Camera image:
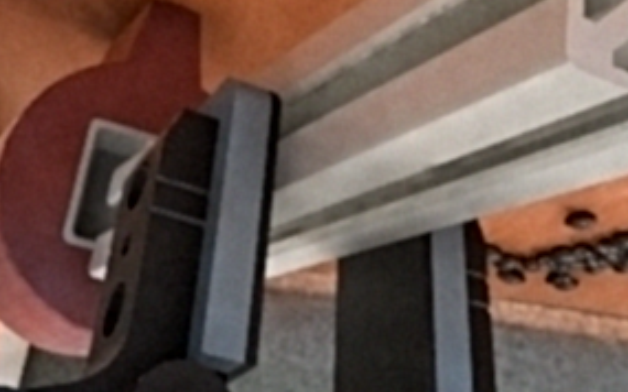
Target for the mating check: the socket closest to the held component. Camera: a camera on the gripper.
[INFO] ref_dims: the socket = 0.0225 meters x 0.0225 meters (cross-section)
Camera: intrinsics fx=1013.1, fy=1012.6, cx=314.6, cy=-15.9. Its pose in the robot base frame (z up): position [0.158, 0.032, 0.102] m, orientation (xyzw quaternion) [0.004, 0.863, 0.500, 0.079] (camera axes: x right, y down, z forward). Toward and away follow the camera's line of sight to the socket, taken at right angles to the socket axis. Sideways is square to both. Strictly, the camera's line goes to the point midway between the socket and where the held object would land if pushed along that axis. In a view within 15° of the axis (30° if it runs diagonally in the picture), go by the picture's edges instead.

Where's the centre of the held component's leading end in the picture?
[153, 233]
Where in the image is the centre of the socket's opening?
[138, 193]
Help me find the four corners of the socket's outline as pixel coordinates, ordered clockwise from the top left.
[97, 125], [199, 155], [178, 263], [70, 235]
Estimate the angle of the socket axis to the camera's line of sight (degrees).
23°
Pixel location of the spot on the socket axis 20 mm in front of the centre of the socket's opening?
[174, 170]
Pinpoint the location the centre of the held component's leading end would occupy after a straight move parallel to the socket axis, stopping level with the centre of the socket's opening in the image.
[145, 237]
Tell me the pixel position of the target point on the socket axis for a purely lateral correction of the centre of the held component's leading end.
[145, 188]
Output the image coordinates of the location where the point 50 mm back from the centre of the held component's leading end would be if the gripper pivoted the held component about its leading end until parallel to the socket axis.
[267, 174]
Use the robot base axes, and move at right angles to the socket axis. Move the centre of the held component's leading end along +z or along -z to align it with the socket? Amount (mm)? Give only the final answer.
-z, 8.0 mm
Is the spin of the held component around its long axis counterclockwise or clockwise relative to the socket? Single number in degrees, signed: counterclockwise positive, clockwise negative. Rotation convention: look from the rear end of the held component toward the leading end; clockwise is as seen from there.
-1
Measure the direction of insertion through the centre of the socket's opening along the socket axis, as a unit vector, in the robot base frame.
[0.56, 0.83, 0.00]
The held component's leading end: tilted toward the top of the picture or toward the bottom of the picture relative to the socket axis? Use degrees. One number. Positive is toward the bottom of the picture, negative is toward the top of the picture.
-1
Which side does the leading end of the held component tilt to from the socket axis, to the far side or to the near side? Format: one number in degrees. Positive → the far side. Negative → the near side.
1
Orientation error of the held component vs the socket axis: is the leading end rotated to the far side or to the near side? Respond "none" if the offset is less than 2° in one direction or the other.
none
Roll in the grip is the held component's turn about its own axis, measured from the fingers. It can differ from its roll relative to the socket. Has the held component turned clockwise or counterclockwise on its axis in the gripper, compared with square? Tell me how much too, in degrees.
0°
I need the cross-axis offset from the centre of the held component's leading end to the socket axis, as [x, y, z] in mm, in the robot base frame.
[2.9, -1.9, -8.0]
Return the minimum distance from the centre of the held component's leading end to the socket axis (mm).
8.7 mm
